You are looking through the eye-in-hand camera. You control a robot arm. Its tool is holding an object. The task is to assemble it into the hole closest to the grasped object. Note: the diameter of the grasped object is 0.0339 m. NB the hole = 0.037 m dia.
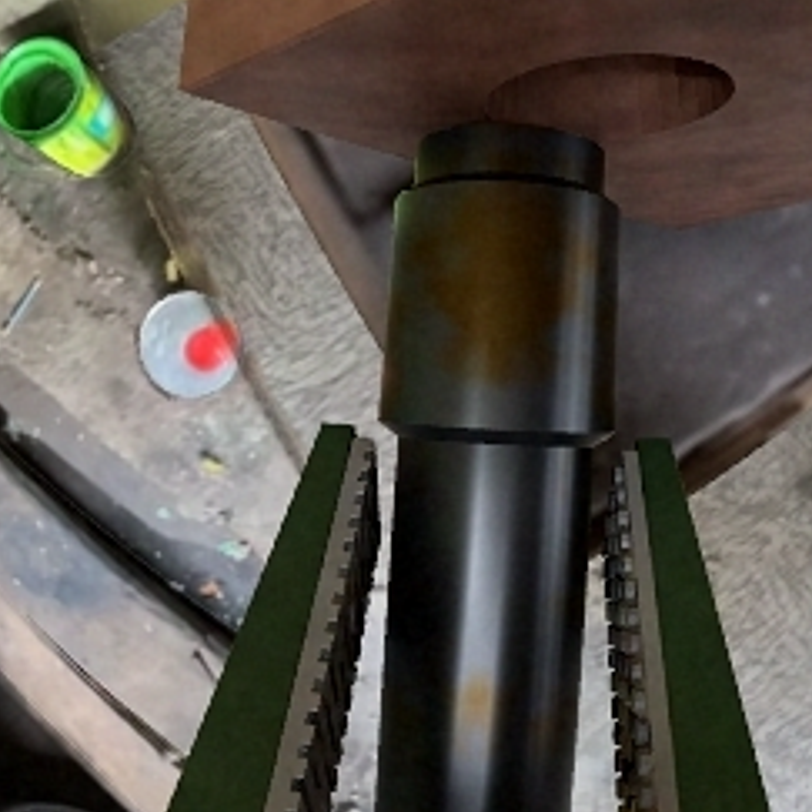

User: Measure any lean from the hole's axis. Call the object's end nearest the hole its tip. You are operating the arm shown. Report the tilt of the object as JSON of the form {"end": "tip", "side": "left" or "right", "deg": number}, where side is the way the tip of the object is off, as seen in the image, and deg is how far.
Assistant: {"end": "tip", "side": "right", "deg": 4.6}

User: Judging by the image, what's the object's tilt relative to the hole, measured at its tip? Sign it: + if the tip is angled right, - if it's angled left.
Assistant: 4.6°

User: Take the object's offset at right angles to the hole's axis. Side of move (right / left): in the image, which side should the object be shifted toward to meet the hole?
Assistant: Right

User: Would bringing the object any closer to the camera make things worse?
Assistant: No

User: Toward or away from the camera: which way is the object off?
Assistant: Away from the camera
